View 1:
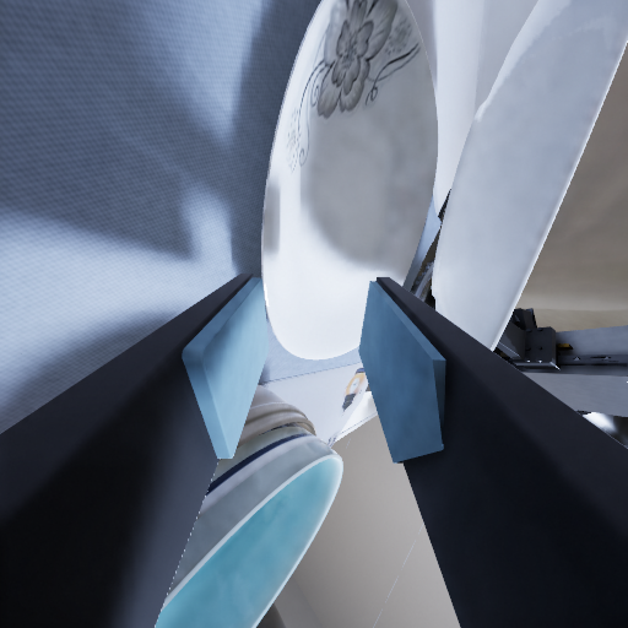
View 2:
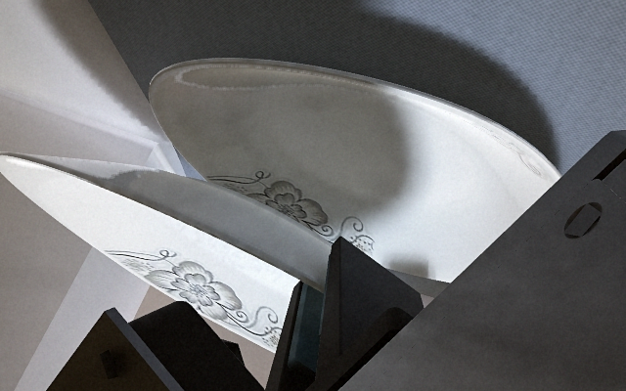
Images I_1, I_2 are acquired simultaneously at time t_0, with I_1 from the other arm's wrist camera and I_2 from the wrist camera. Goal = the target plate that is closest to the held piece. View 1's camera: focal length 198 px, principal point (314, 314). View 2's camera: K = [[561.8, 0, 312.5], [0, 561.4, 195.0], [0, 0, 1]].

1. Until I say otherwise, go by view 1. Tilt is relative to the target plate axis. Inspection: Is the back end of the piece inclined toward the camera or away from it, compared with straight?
The back end is inclined 4.2° away from the camera.
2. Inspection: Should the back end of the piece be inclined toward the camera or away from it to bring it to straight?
The back end should be inclined 4.2° toward the camera.
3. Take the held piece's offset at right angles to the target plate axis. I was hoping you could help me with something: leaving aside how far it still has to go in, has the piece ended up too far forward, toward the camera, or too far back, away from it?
back
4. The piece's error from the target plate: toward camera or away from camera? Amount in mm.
Away from camera, 27 mm.
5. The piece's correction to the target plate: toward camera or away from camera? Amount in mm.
Toward camera, 27 mm.
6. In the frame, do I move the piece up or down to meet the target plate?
down
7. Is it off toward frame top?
Yes
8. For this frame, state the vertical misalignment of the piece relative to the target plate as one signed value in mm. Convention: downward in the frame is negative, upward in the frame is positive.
+18 mm
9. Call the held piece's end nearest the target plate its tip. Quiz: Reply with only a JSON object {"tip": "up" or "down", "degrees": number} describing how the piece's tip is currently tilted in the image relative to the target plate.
{"tip": "down", "degrees": 4.4}
